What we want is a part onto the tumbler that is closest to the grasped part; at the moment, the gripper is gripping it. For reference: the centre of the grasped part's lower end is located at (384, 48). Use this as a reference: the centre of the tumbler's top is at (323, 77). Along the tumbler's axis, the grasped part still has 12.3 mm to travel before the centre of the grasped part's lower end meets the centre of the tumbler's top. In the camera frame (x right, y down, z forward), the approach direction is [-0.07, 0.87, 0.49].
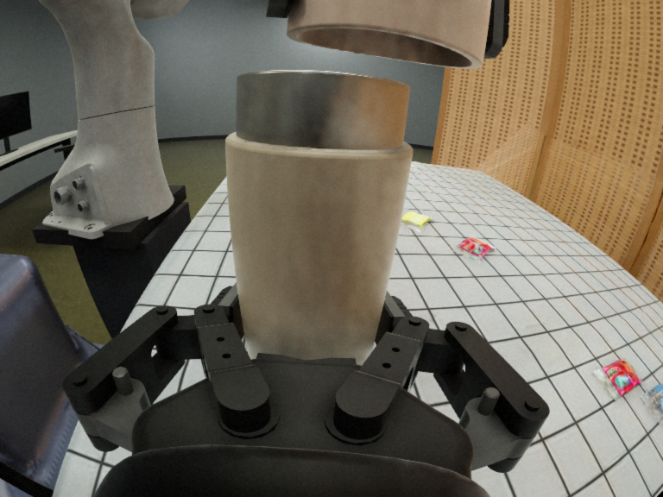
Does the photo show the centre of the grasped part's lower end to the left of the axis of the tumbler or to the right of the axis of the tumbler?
right

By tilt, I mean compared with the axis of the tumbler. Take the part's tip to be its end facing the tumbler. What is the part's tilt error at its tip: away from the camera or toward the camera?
The tip is off by 2.2° away from the camera.

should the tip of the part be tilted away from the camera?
no

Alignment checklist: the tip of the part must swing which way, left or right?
right
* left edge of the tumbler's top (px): (241, 76)
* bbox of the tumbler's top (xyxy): [236, 69, 410, 87]
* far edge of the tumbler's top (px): (329, 81)
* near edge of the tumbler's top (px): (313, 70)
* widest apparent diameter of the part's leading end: 198 px
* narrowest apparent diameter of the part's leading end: 28 px
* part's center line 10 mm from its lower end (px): (388, 20)
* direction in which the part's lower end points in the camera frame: [-0.11, 0.84, 0.52]
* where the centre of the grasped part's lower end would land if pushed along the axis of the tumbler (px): (381, 82)
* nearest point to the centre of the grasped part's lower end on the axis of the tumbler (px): (326, 42)
